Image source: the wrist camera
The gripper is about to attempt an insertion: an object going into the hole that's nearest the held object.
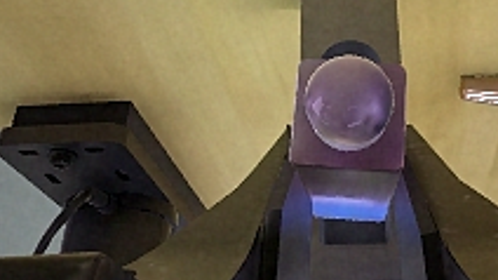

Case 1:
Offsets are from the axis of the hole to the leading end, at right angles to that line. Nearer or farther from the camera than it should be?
farther

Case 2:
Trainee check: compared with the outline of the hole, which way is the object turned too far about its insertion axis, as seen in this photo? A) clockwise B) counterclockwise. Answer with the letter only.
A

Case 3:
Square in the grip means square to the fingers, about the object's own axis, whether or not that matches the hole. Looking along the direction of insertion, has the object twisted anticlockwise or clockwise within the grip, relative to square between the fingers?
clockwise

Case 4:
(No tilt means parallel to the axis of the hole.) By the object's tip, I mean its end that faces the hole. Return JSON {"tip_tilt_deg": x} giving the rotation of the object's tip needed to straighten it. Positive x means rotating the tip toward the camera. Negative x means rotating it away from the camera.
{"tip_tilt_deg": 12}

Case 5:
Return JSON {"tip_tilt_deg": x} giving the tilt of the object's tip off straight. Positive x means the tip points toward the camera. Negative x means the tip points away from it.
{"tip_tilt_deg": -12}

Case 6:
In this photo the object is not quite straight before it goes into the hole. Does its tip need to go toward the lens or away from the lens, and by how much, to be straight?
Toward the lens, 12°
